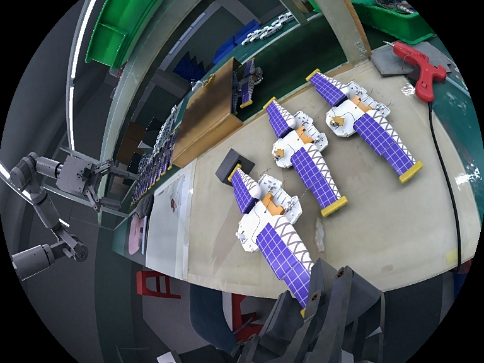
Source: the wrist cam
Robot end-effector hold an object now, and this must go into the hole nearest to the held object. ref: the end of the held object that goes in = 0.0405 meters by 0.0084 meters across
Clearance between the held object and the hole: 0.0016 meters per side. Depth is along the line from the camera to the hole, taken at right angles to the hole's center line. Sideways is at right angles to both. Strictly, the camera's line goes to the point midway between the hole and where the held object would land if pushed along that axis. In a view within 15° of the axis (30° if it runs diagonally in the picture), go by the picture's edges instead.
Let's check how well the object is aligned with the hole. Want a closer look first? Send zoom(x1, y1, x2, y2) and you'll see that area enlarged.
zoom(210, 140, 310, 240)
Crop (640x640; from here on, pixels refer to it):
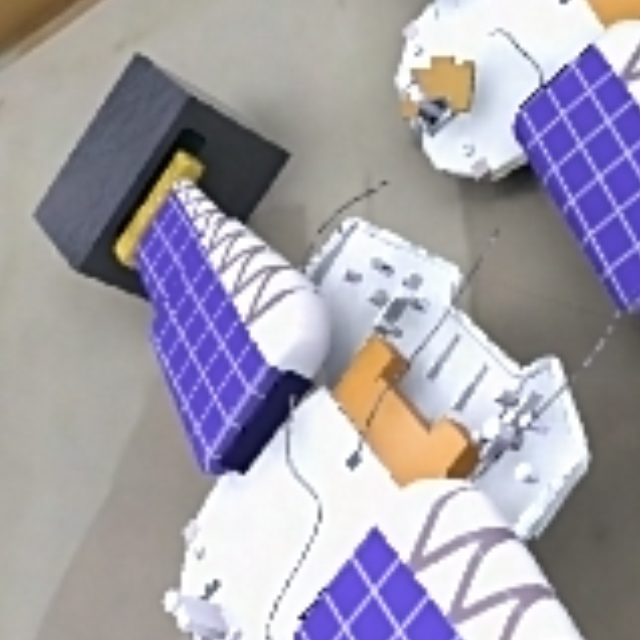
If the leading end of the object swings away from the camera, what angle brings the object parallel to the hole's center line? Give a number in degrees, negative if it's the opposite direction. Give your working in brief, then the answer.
Leading end at (154, 204)
50 mm back along its center line: (196, 269)
If it were straight, that would be at (228, 280)
The difference has a component of 26.8 px nearer to the camera
At about 2.48 px/mm, that's 26.8 / 2.48 = 10.8 mm
Its tail end leans asin(10.8 / 50) = 12° that way, so its leading end points further from the camera
=> -12
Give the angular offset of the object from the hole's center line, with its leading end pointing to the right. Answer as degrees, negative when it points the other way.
5
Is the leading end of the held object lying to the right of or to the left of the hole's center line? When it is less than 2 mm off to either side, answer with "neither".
left
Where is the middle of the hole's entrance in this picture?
(160, 186)
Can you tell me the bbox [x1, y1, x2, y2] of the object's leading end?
[112, 148, 197, 258]
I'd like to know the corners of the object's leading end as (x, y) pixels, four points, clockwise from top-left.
(178, 148), (197, 159), (132, 258), (112, 248)
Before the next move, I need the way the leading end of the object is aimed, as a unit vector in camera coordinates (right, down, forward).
[-0.29, -0.43, 0.86]
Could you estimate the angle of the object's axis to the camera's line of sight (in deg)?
27
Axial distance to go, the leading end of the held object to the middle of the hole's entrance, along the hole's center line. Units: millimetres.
1.8 mm
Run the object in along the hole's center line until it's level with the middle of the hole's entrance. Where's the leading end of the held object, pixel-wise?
(152, 201)
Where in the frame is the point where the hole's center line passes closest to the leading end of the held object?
(162, 189)
